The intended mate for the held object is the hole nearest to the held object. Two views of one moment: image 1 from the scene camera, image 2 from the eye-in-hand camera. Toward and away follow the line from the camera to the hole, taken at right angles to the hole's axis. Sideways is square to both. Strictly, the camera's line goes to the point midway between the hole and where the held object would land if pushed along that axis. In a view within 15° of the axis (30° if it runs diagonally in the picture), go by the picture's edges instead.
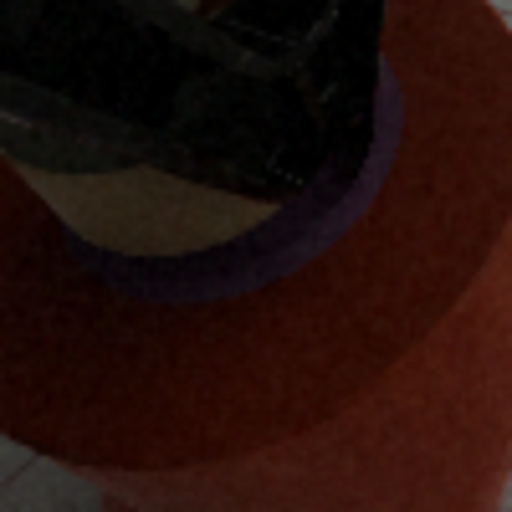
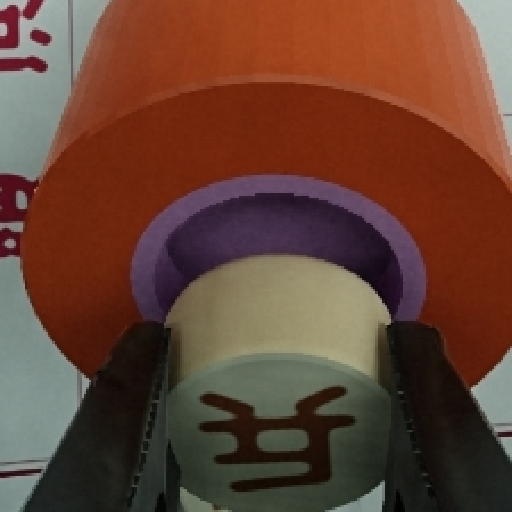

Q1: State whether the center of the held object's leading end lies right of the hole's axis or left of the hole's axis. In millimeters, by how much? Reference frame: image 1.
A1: 2.2 mm left
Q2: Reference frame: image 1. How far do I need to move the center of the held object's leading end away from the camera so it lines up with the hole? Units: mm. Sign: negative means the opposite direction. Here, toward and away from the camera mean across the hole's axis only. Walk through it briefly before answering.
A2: Image 1: leading end at (198, 134), hole at (231, 138)
Image 2: leading end at (279, 333), hole at (277, 286)
Let g be the gap along the axis, d the offset away from image 1's camera, and s the offset to the right in image 1
s ≈ -2.2 mm
In image 1 it looks 1.8 mm out along the axis: 0.68 g + 0.73 d + 0.01 s = 1.8
In image 2 it looks 4.7 mm out along the axis: 0.75 g - 0.25 d - 0.61 s = 4.7
Solving: g = 4.1 mm, d = -1.3 mm
=> 1.3
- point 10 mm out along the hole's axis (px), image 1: (188, 70)
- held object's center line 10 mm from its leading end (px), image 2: (278, 418)
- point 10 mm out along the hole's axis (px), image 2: (274, 366)
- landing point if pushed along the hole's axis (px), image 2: (280, 302)
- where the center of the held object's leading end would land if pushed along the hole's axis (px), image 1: (216, 160)
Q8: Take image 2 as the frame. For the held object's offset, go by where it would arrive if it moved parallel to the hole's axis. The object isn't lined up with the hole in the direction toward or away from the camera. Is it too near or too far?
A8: Too far
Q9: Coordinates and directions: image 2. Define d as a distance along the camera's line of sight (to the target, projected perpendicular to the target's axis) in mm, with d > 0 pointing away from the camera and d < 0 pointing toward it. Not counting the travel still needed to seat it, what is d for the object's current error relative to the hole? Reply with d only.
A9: 2.5
